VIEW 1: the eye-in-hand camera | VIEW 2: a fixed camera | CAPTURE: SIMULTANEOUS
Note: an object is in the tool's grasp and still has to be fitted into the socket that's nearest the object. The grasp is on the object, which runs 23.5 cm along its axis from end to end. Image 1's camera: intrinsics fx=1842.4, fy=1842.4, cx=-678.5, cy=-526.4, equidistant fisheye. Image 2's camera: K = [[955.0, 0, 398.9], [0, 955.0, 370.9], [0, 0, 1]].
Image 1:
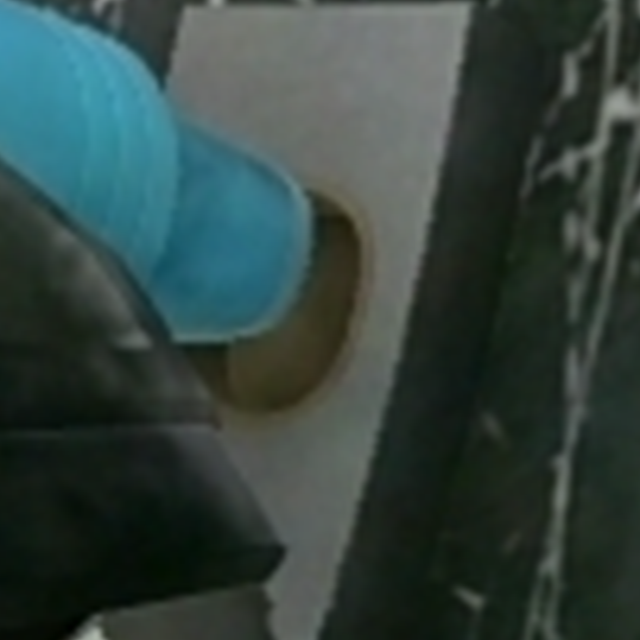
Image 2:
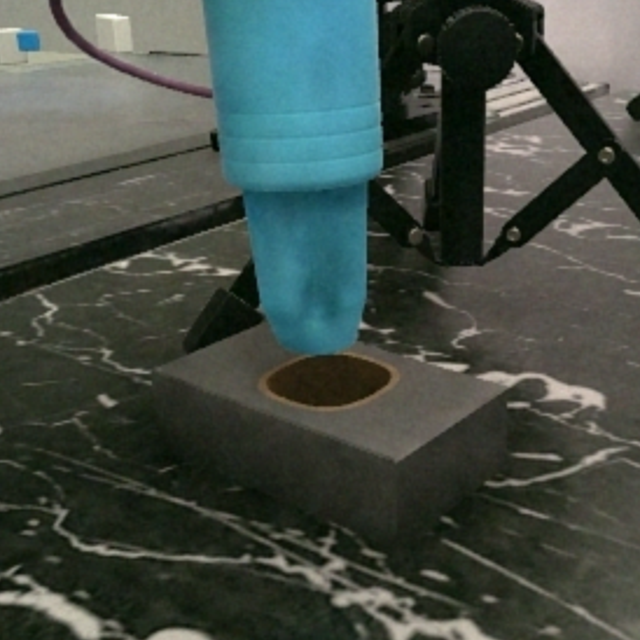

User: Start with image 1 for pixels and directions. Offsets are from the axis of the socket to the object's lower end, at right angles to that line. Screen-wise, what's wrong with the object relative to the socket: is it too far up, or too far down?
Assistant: It's too far up on the screen.
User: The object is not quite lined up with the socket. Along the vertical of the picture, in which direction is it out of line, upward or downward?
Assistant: Upward
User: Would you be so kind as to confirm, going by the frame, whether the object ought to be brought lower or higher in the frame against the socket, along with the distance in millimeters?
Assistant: Lower, 4.3 mm
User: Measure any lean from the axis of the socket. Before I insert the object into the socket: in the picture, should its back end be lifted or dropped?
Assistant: Lifted
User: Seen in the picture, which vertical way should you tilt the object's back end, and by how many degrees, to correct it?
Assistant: Up, 3°
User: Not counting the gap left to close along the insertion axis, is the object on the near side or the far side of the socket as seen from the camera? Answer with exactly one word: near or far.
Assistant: near
